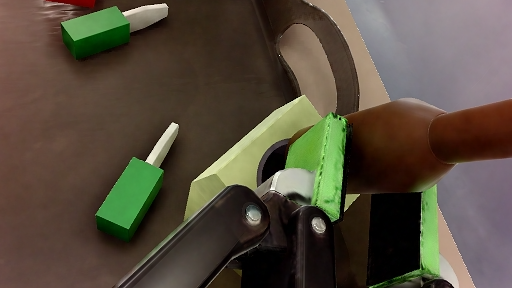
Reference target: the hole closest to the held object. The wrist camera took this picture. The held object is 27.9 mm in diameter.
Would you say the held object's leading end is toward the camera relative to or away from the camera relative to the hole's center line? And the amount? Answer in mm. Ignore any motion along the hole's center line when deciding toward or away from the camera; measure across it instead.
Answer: away, 10 mm

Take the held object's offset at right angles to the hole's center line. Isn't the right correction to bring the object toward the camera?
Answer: Yes

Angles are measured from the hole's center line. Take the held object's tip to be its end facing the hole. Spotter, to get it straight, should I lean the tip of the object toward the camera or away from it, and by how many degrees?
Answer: Toward the camera, 4.2°

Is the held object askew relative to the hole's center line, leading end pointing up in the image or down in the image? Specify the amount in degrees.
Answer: up, 3.9°

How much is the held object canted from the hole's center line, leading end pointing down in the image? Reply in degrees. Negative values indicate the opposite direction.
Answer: -3.9
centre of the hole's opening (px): (297, 182)
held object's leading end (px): (315, 160)
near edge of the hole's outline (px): (263, 191)
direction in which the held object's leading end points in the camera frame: [-0.38, 0.11, 0.92]
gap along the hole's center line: 2 mm
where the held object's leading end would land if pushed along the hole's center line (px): (313, 161)
